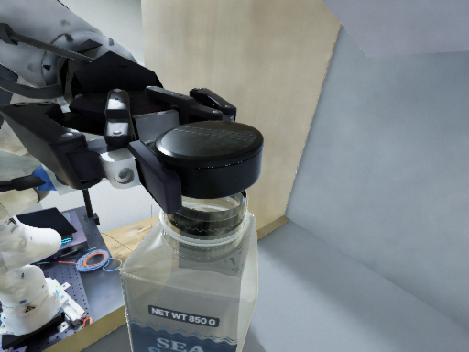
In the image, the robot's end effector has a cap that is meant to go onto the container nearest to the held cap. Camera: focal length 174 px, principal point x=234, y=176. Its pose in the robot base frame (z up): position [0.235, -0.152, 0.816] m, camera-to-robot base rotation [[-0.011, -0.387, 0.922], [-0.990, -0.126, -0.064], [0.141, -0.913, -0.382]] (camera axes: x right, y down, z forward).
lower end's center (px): x=213, y=168
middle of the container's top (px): x=208, y=189
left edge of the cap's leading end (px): x=164, y=170
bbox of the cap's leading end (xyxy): [162, 147, 261, 200]
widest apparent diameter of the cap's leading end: 99 px
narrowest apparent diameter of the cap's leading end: 52 px
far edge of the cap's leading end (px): x=213, y=147
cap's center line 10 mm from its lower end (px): x=211, y=152
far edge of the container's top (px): x=210, y=173
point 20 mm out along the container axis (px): x=211, y=157
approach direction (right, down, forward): [-0.14, 0.91, 0.38]
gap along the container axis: 13.6 mm
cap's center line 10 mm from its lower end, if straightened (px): x=214, y=151
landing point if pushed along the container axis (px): x=211, y=189
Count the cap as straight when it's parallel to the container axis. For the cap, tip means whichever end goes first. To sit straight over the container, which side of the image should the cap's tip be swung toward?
Left
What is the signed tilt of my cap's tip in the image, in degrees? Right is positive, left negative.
10°
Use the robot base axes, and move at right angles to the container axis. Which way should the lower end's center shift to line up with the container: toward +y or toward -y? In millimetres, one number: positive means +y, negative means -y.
1.4
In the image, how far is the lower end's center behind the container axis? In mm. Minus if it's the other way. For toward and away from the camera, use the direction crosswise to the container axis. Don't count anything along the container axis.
0.4
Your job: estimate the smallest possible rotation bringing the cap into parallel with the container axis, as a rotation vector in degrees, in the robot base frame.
[9, 11, 0]
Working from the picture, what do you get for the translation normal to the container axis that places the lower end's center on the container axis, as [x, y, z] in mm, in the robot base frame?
[-0.5, 1.4, 0.0]
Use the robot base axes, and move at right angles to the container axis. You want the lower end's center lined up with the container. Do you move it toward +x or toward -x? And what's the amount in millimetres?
0.5 mm -x
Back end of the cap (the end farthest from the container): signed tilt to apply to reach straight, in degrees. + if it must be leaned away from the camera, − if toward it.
10°
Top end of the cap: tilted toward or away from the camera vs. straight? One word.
toward
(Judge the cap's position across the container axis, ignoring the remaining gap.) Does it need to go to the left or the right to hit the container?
left
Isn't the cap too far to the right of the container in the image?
Yes
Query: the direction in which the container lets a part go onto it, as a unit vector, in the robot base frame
[0.00, 0.00, -1.00]
